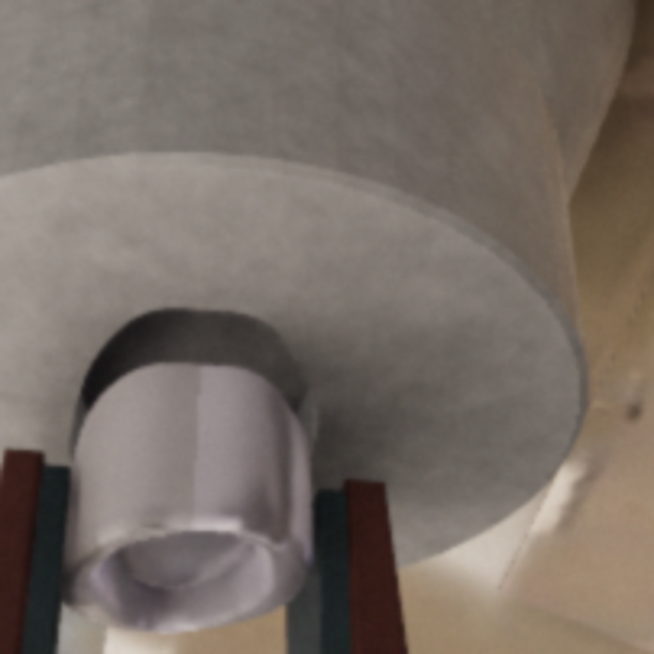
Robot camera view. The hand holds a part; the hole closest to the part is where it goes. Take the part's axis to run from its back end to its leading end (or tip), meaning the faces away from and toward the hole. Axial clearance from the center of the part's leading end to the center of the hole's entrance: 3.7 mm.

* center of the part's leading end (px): (188, 465)
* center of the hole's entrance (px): (190, 438)
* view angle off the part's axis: 65°
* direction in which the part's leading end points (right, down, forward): [0.07, -0.93, 0.36]
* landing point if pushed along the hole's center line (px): (189, 438)

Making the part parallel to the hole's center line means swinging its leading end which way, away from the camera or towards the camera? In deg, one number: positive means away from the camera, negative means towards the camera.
6

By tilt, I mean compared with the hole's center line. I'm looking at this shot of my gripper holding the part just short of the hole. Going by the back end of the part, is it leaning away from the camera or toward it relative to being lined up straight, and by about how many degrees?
Away from the camera, 6°
